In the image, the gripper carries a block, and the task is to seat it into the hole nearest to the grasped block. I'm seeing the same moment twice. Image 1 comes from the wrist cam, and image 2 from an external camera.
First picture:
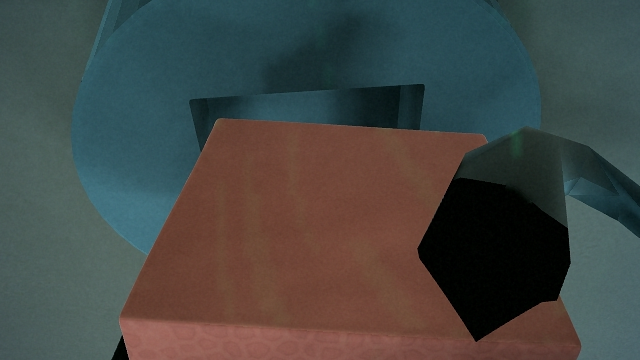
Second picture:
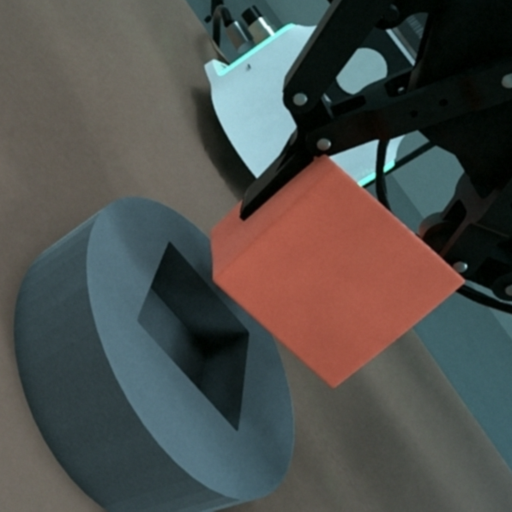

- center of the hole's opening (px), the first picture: [313, 173]
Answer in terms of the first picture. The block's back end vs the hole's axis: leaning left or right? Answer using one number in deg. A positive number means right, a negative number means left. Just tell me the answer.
-7
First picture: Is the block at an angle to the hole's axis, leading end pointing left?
no
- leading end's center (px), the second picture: [264, 300]
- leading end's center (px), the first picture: [345, 231]
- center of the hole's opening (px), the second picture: [200, 327]
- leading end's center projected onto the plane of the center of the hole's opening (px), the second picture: [211, 326]
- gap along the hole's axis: 28.0 mm
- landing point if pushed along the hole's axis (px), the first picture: [333, 153]
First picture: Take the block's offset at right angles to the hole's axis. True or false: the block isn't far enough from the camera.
True
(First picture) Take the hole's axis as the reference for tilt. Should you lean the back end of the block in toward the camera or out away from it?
away
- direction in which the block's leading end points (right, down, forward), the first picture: [0.06, -0.54, 0.84]
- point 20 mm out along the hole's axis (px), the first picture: [318, 226]
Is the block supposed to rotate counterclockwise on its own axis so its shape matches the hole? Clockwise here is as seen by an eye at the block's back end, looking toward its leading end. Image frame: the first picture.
yes
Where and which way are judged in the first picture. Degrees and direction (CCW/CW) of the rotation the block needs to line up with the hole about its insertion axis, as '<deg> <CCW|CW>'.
3 CCW
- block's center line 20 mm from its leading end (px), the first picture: [343, 287]
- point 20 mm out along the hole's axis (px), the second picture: [237, 308]
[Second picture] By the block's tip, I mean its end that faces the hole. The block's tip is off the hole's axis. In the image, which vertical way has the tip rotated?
Down
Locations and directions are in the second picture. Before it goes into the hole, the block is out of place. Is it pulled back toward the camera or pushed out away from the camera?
Pushed out
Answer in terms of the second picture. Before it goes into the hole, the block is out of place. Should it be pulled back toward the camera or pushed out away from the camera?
Pulled back
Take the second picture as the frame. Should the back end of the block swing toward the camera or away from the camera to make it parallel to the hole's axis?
toward
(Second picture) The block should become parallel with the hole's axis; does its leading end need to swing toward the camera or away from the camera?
away
